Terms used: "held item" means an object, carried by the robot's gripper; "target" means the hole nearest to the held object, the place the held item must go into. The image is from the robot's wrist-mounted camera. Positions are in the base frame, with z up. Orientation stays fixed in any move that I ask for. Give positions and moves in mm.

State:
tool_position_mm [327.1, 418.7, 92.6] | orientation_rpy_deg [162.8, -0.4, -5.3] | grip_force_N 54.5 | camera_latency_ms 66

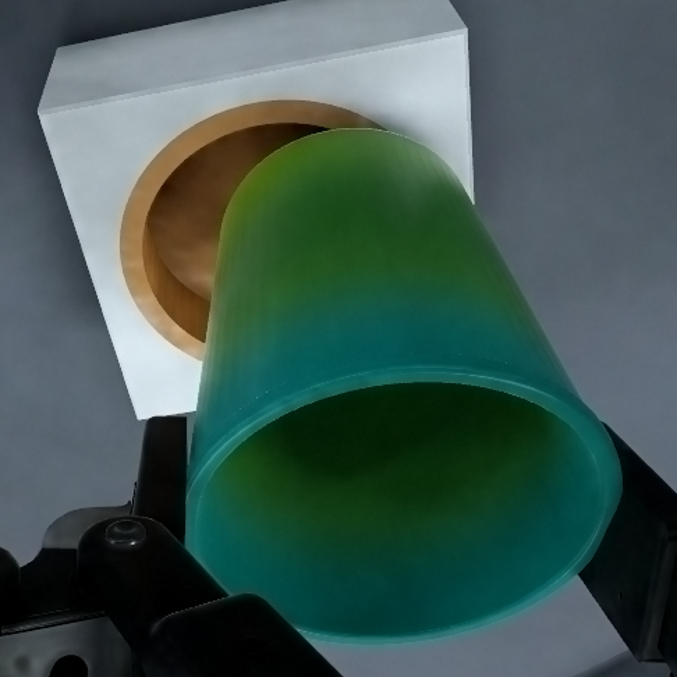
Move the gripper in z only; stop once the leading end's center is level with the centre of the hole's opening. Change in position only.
[0.0, 0.0, -2.7]

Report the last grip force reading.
54.5 N
